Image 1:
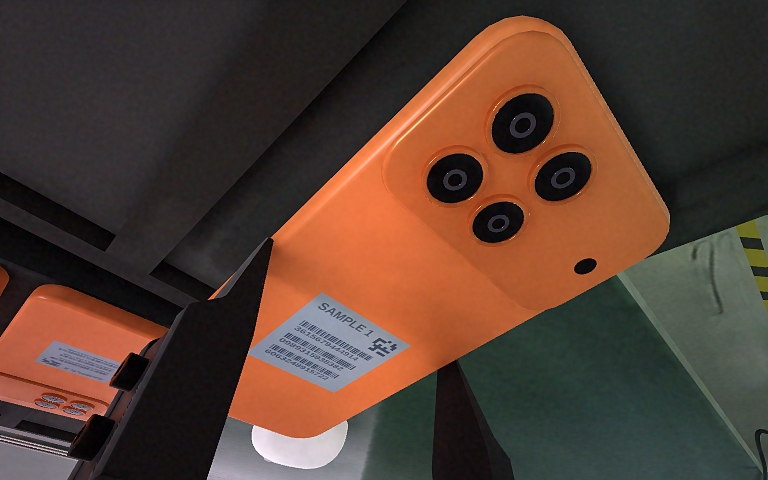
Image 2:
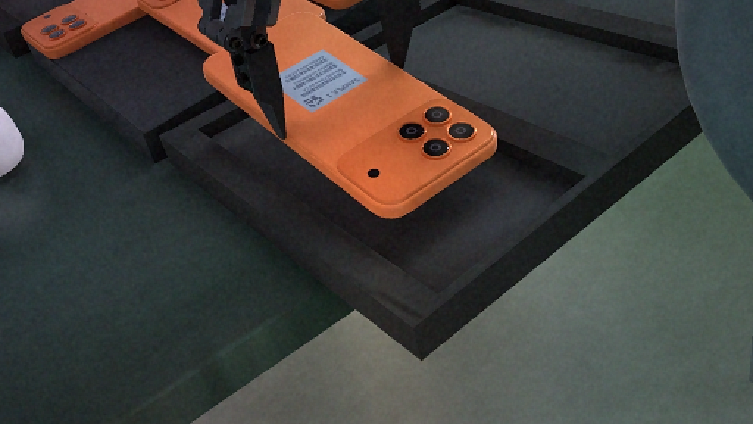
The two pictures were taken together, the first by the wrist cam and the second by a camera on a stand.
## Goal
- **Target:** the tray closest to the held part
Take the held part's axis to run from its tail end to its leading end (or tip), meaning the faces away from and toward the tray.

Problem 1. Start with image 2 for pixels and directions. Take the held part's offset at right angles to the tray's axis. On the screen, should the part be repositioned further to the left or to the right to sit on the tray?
It should be repositioned further to the right.

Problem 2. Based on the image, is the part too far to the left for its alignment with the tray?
Yes

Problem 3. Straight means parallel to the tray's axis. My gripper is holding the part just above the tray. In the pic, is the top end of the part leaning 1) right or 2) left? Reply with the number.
1

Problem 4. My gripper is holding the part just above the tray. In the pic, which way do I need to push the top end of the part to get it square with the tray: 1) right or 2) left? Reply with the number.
2

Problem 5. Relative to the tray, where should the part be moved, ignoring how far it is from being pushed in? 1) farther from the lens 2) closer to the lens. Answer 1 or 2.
2

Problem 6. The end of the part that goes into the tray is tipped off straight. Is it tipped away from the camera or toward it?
away

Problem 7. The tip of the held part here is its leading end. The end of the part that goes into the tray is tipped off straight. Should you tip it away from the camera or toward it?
toward
